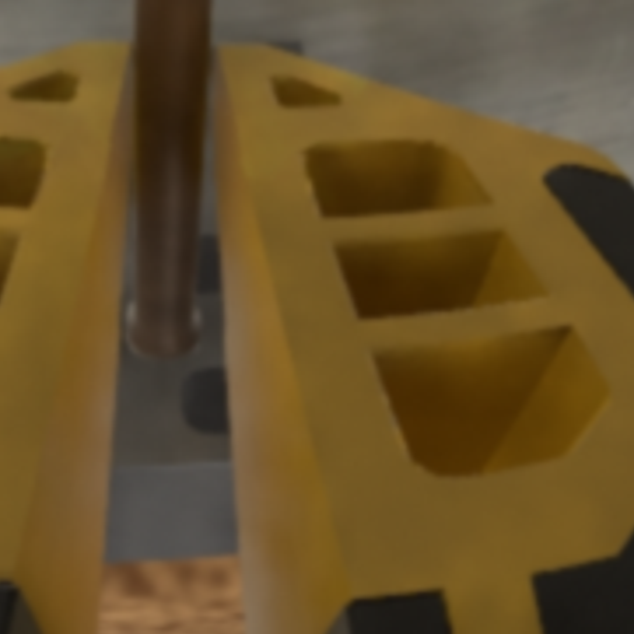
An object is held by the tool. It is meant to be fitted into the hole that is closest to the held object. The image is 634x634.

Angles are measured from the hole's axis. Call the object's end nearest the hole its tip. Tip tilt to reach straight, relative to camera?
9° away from the camera.
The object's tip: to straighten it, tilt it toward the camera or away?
Away, by 9°.
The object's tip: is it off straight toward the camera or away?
Toward, by 9°.
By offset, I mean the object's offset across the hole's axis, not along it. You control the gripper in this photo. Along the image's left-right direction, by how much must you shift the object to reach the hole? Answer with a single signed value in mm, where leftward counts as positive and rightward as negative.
-7 mm
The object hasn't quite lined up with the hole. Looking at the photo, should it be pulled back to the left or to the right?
It should be pulled back to the right.
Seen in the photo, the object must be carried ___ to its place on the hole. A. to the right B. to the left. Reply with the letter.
A
